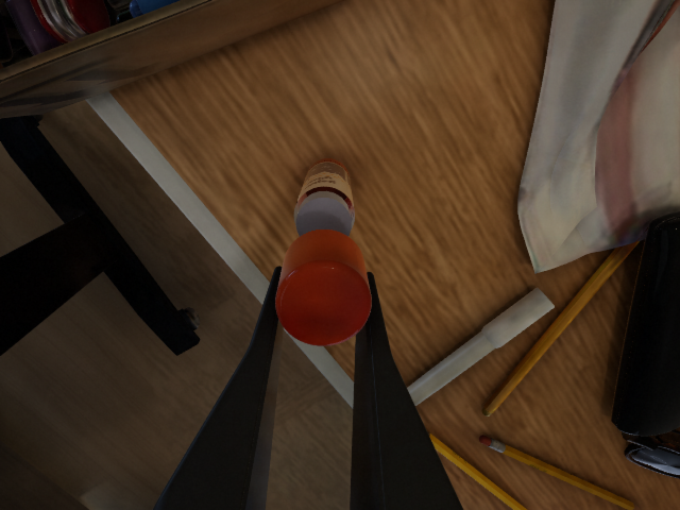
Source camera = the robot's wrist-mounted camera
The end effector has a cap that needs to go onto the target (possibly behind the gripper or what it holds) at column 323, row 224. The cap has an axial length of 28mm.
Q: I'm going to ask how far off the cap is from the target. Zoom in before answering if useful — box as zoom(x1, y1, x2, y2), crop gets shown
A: zoom(230, 130, 430, 330)
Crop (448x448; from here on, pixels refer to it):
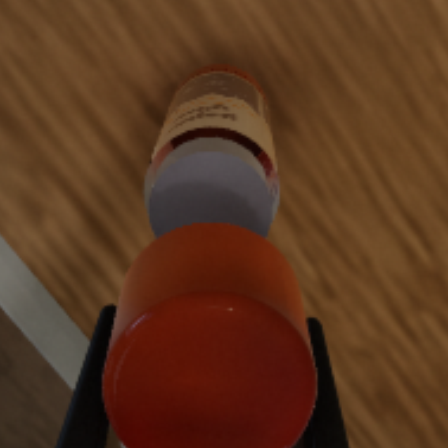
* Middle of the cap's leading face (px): [210, 307]
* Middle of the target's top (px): [210, 211]
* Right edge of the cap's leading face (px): [301, 308]
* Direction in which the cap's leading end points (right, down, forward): [-0.05, -0.37, 0.93]
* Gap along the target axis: 32 mm
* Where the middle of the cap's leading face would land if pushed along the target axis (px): [211, 238]
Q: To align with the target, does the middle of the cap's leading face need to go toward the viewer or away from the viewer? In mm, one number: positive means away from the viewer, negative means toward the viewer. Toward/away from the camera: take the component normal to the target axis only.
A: -5
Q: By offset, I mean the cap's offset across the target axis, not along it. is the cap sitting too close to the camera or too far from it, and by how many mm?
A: too far from the camera, 5 mm
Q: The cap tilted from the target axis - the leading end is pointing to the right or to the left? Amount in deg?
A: 1° left
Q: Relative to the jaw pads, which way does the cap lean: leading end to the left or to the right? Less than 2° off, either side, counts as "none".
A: none
